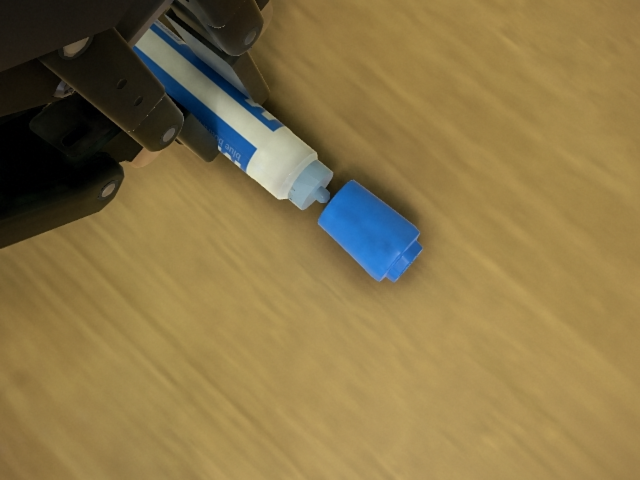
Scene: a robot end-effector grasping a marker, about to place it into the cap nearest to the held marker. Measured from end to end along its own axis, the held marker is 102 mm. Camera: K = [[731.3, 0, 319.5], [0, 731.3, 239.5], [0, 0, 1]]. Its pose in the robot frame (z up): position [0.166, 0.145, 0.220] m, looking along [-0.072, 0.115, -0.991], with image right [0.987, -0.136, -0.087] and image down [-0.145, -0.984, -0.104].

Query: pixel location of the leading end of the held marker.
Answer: [328, 200]

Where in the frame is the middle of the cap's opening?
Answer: [335, 201]

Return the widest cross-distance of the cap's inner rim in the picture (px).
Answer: 50 px

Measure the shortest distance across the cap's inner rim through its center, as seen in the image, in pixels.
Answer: 8 px

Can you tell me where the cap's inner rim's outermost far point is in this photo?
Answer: [338, 204]

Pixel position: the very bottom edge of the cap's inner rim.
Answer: [319, 221]

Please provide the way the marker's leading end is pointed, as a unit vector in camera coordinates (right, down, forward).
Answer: [0.75, 0.64, -0.14]

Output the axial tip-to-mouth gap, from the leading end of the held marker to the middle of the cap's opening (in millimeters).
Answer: 1.5 mm

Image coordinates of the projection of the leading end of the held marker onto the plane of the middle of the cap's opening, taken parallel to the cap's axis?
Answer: [332, 204]

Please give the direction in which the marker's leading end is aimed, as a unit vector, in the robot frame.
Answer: [0.66, -0.75, 0.01]

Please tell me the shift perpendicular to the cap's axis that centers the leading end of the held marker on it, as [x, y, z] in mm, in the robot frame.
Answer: [0.8, 0.7, -1.1]

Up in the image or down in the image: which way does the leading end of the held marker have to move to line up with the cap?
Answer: Up

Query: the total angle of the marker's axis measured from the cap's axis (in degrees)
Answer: 0°
